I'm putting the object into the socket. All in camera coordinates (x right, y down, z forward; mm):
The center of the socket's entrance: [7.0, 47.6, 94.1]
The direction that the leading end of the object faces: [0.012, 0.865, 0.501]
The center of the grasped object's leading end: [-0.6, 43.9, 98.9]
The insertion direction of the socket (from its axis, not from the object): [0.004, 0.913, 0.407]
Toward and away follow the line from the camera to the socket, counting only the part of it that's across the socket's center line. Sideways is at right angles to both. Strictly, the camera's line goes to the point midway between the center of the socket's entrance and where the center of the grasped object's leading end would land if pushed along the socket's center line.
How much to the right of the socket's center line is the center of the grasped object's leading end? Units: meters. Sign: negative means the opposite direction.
-0.0079

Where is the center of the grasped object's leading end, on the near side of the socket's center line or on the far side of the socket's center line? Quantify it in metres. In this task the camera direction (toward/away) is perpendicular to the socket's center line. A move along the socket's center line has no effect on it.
0.0056 m to the far side

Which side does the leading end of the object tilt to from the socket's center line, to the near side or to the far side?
Far side
